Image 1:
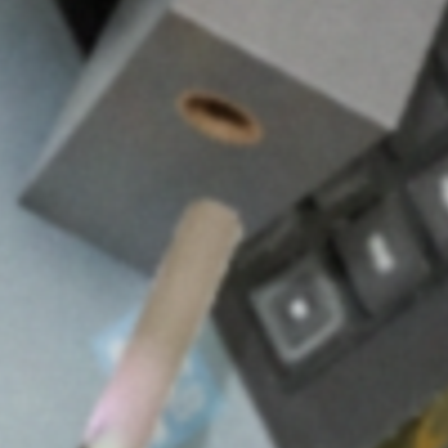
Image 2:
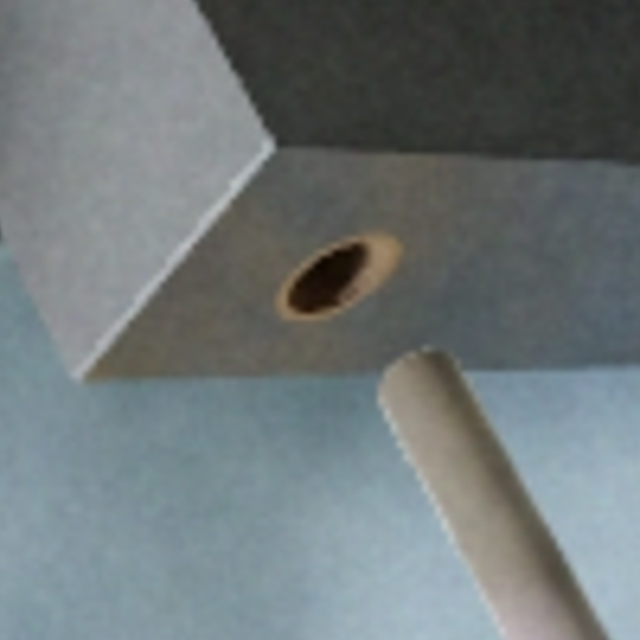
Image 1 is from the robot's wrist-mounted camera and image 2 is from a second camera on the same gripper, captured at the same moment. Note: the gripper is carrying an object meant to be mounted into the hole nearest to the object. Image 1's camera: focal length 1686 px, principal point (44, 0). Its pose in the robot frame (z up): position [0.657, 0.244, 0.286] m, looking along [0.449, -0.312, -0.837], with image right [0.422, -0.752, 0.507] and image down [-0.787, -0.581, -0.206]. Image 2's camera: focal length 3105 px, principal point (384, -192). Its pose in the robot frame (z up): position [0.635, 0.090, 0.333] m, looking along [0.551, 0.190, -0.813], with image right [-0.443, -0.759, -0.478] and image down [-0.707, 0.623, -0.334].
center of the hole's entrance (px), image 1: (219, 118)
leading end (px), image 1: (217, 211)
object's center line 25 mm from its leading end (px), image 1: (129, 413)
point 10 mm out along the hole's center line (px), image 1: (185, 190)
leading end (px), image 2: (411, 367)
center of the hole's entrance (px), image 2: (338, 277)
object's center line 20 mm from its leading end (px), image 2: (536, 599)
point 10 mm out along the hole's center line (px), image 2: (396, 383)
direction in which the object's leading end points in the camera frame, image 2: [-0.43, -0.70, 0.56]
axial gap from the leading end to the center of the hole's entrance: 1.14 cm
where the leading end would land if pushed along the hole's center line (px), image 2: (343, 245)
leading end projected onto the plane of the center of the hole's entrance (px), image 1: (255, 127)

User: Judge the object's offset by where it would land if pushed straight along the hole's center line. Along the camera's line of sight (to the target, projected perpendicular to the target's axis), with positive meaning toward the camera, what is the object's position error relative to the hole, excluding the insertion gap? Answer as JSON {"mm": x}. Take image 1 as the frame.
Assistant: {"mm": 1.8}

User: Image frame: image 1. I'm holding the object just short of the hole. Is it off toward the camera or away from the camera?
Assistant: It's off toward the camera.

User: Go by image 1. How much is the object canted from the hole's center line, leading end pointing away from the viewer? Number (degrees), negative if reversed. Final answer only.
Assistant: 1

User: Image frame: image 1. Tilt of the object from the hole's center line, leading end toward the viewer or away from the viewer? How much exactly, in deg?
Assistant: away, 1°
